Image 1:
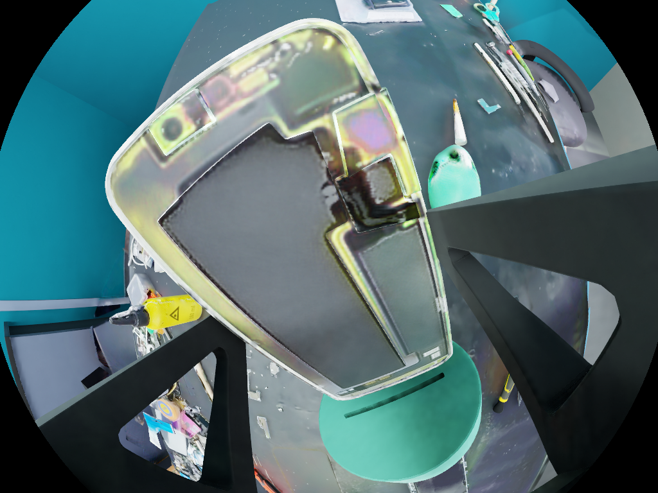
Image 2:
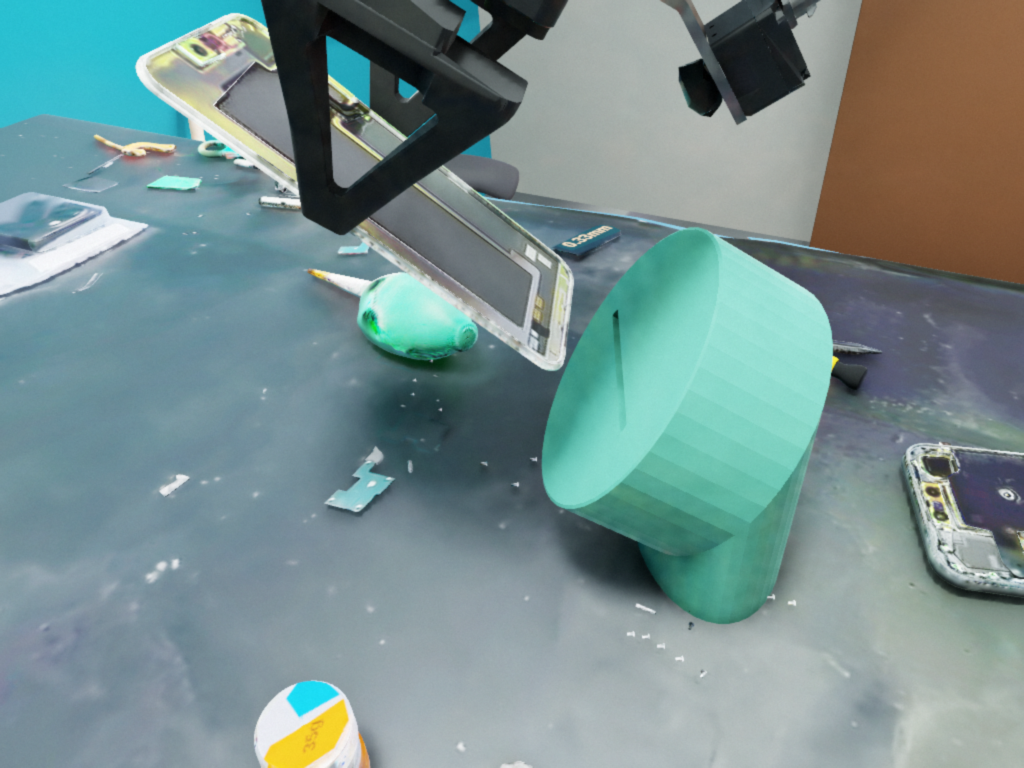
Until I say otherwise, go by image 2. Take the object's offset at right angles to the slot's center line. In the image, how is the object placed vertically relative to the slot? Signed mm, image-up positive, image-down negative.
+6.3 mm

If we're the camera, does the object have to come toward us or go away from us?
toward us

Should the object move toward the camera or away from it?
toward

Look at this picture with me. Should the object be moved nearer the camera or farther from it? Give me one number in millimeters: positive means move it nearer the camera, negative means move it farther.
+6.4 mm

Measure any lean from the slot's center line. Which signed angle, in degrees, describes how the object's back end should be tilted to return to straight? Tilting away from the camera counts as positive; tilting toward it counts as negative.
+3°

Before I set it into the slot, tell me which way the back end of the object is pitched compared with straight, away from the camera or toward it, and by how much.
Toward the camera by 3°

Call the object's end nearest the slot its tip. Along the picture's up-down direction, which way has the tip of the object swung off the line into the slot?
Downward

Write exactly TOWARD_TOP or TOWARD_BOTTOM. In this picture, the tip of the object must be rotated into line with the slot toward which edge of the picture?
TOWARD_TOP

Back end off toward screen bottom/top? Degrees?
Toward screen top, 9°

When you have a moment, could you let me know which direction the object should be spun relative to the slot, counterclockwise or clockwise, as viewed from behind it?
Counterclockwise

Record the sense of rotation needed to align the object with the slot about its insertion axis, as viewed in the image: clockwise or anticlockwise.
anticlockwise
